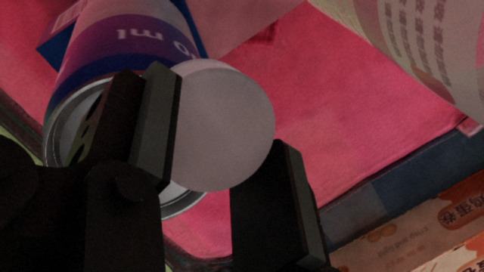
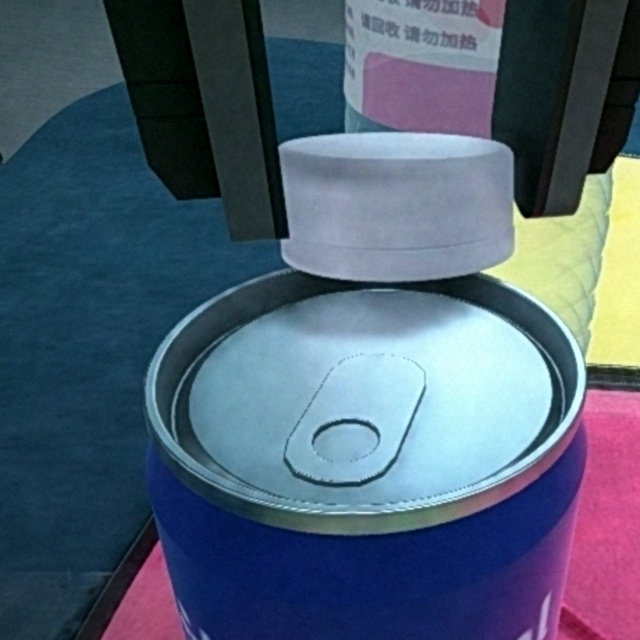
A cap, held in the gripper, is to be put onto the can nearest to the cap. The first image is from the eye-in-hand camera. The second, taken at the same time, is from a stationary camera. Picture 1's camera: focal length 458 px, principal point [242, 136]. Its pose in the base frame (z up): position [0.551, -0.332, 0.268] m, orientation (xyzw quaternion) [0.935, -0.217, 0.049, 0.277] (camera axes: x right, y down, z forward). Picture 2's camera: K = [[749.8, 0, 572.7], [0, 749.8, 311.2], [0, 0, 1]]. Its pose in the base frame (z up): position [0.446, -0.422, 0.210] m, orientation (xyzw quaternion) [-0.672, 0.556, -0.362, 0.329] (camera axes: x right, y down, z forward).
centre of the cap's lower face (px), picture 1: [201, 117]
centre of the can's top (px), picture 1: [137, 152]
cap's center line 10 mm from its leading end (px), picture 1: [211, 128]
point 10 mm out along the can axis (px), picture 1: [138, 171]
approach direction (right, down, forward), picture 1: [-0.21, -0.50, 0.84]
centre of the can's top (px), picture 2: [380, 372]
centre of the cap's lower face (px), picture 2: [402, 249]
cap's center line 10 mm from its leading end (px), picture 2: [399, 180]
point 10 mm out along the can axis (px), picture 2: [379, 303]
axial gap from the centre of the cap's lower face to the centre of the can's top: 5.7 mm
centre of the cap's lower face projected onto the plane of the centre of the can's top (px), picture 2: [402, 283]
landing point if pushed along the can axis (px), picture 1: [198, 108]

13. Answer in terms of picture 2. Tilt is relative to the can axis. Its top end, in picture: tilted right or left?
left

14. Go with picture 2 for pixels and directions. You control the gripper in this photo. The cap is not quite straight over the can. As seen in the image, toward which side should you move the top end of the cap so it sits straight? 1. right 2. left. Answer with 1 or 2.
1

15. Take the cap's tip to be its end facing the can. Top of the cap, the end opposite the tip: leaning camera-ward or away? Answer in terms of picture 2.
Away

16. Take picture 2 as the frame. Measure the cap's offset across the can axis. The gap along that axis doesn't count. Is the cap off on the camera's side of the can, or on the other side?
the other side

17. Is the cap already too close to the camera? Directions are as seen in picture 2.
No

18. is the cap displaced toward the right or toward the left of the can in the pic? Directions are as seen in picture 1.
toward the right

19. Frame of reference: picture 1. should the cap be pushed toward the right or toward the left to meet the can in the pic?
toward the left
